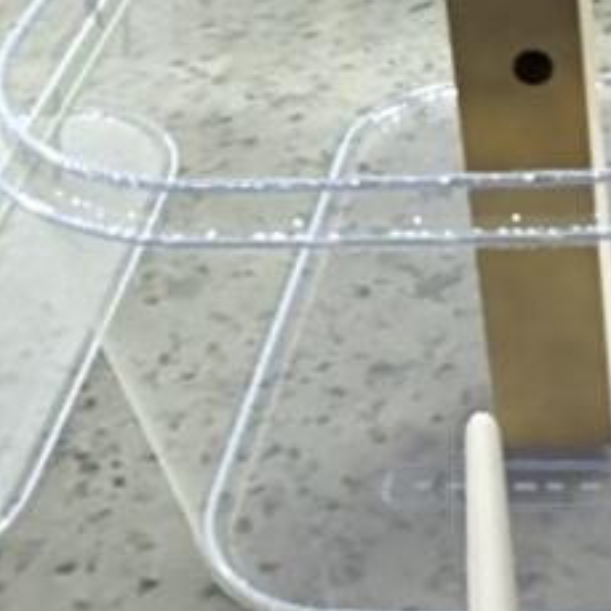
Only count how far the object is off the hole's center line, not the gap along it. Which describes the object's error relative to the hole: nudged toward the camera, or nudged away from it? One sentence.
It's nudged toward the camera.

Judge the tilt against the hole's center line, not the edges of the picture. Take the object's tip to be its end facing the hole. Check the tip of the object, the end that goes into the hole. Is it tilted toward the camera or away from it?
Toward the camera

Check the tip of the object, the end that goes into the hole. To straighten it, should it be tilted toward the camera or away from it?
Away from it

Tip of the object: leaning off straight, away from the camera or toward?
Toward

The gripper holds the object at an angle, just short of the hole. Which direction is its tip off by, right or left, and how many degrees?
Left, 8 degrees

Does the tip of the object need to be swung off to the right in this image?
Yes.

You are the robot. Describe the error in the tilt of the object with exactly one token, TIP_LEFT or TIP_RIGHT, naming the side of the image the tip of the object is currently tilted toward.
TIP_LEFT
